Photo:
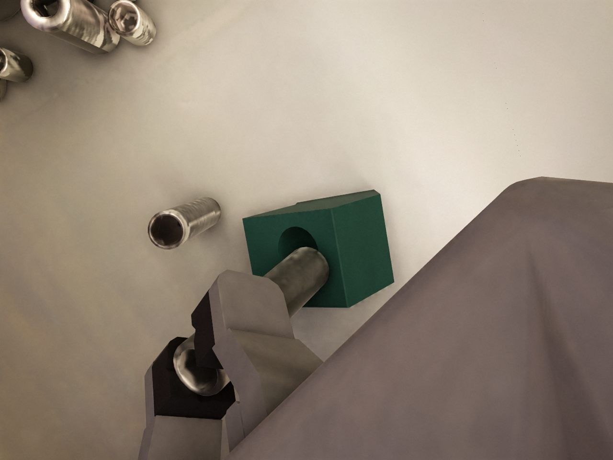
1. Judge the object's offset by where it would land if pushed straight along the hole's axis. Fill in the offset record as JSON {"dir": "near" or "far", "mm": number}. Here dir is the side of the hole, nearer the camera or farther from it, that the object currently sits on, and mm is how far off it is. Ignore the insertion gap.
{"dir": "near", "mm": 4.6}

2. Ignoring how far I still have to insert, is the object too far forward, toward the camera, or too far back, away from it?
It's too far forward.

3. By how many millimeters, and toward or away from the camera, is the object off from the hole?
4.6 mm toward the camera.

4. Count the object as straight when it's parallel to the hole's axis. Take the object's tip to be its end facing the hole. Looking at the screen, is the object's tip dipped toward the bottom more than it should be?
No

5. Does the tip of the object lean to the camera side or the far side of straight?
It leans to the far side, by 6°.

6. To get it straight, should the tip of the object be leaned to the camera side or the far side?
Lean it 6° to the camera side.

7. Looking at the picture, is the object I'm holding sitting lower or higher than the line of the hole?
lower

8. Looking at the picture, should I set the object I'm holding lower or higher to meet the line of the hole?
higher
